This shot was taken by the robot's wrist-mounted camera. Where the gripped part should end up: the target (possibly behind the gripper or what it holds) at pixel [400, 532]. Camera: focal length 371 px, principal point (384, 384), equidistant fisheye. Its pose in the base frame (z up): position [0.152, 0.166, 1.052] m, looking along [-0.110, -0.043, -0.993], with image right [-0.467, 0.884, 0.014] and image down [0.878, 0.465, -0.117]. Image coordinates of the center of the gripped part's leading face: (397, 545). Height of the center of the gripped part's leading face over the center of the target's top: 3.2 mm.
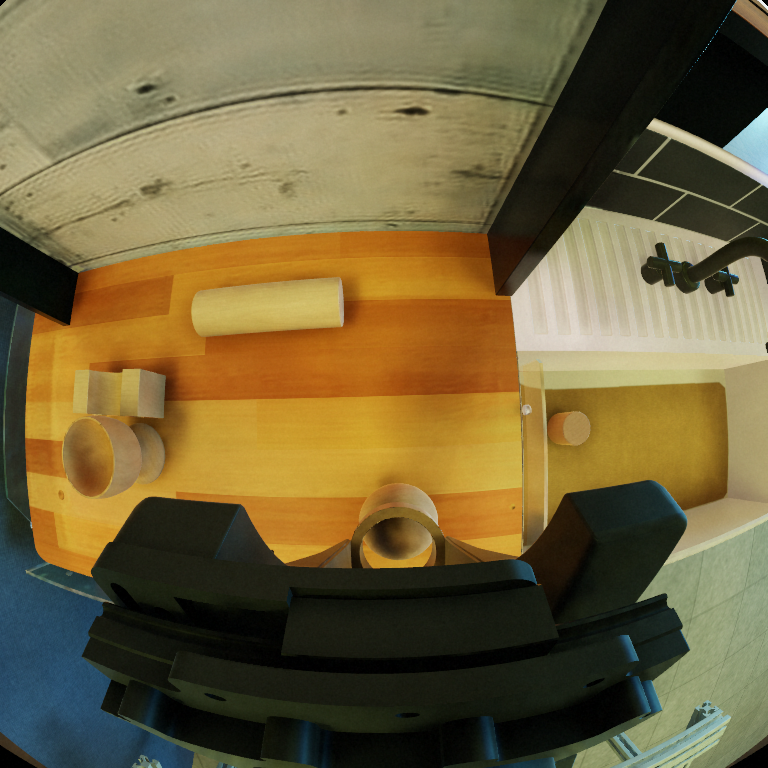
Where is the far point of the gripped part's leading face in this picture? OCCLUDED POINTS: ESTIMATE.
(405, 585)
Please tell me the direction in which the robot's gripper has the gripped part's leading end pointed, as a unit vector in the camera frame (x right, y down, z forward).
[0.02, 0.19, 0.98]
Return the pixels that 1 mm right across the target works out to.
2.2
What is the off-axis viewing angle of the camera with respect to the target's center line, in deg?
16
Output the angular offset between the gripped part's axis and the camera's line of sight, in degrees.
14
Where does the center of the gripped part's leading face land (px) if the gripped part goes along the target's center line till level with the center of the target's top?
(397, 543)
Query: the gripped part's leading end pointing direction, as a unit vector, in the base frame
[0.05, 0.06, -1.00]
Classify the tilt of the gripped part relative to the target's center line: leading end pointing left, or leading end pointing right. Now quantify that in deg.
1 degree right
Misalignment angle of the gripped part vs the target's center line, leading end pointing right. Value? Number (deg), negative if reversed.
+1
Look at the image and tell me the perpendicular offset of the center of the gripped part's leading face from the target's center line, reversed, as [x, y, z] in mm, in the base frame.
[-5.5, -1.2, 0.0]
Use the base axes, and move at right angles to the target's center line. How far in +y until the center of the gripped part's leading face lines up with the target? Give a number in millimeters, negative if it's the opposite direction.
-1
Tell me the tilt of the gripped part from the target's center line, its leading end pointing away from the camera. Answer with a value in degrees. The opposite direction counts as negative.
+4
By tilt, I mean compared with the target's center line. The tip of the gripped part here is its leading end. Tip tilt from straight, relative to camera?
4° away from the camera.
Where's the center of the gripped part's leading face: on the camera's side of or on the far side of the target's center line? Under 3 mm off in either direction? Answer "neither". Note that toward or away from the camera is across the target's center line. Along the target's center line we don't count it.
far side
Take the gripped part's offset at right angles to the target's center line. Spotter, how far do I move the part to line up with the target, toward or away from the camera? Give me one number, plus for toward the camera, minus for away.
+5 mm
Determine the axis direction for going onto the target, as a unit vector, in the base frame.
[0.00, 0.00, -1.00]
